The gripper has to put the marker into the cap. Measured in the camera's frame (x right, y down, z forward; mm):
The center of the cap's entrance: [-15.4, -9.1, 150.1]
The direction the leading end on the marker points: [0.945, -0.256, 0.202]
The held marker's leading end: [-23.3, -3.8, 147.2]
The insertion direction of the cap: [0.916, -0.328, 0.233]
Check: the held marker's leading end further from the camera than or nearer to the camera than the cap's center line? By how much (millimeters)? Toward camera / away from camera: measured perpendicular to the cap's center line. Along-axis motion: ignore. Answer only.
Nearer, 0.9 mm
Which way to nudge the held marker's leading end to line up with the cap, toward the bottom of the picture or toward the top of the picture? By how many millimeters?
Up, 2.2 mm
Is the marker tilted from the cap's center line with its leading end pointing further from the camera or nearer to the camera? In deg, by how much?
Nearer, 2°
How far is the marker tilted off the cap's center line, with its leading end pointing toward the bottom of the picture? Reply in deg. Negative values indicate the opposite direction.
4
